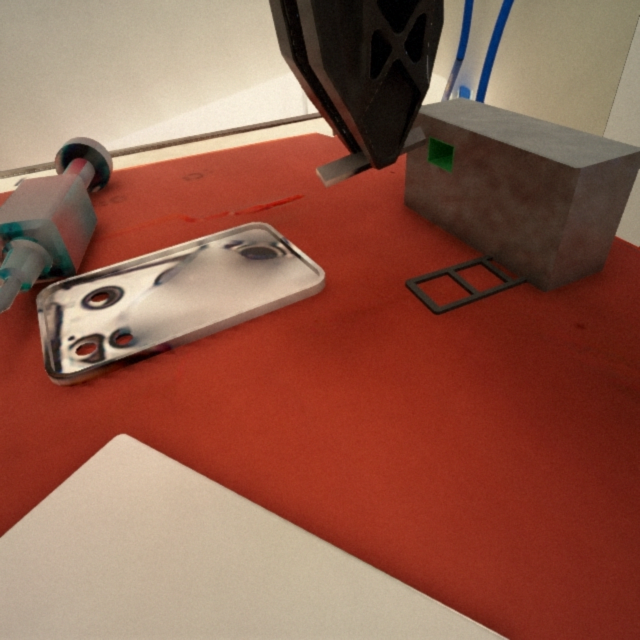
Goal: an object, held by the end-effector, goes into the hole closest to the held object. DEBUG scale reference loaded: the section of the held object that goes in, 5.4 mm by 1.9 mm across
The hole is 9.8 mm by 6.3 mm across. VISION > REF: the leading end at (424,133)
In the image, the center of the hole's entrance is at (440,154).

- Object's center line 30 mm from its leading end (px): (323,175)
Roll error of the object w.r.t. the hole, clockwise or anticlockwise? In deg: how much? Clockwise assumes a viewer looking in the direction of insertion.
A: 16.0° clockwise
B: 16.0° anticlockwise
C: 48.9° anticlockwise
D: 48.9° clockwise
A
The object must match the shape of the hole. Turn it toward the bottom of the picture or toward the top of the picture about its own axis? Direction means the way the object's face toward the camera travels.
Up
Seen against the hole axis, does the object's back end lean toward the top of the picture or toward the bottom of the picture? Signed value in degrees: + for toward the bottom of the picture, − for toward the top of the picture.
+8.4
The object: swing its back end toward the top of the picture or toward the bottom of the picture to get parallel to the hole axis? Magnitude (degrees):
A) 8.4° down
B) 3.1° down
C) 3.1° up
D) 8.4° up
D
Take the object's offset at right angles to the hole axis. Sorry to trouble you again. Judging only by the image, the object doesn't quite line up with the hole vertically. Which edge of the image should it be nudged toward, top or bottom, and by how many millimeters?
Bottom, 6 mm
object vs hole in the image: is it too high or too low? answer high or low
high
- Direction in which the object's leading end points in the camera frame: [0.88, -0.42, 0.20]
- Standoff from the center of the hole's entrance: 2 mm
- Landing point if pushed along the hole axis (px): (432,132)
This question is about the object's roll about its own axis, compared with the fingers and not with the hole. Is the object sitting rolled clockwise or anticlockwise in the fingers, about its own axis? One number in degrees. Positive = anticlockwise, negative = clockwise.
-14.6
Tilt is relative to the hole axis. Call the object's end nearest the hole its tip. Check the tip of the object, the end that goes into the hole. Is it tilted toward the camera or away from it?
Toward the camera
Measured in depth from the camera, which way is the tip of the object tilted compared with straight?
Toward the camera
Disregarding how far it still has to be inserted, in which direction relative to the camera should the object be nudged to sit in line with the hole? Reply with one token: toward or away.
toward
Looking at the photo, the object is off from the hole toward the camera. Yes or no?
No
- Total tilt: 9.4°
